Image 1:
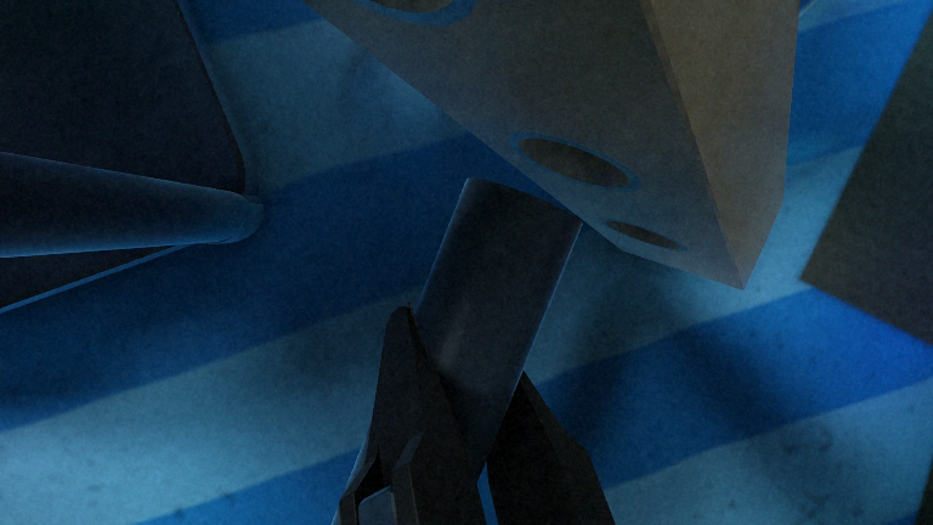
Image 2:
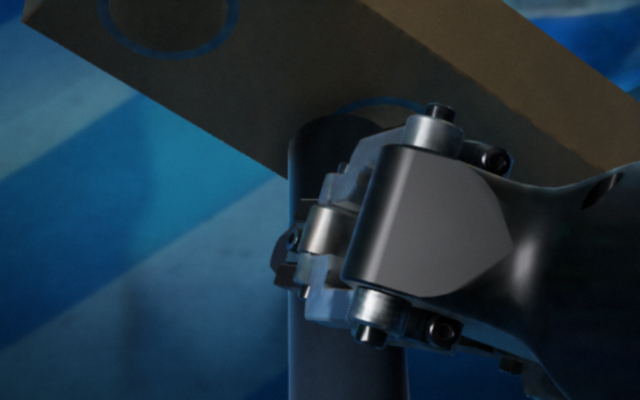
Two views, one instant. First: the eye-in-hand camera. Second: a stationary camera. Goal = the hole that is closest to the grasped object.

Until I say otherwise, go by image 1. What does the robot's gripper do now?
Shift the grasped object 7 mm to the right and 16 mm away from the viewer. Then push it straight in.
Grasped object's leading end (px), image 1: [523, 202]
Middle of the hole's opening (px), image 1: [572, 164]
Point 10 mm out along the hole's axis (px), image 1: [556, 201]
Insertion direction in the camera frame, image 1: [0.38, -0.92, -0.05]
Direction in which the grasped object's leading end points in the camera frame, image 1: [0.37, -0.93, -0.04]
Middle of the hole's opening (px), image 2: [381, 143]
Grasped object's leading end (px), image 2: [340, 151]
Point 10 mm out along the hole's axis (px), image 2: [382, 170]
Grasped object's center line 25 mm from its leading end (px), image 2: [342, 224]
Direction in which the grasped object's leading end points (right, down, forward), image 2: [-0.02, -0.74, 0.68]
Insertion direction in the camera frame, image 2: [-0.01, -0.74, 0.67]
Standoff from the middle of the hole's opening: 15 mm
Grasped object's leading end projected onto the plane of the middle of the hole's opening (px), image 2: [339, 109]
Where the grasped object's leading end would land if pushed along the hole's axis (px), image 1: [550, 136]
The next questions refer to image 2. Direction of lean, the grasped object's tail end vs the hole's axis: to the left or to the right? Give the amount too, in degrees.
Right, 1°
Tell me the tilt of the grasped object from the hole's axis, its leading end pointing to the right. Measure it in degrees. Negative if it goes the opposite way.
-1
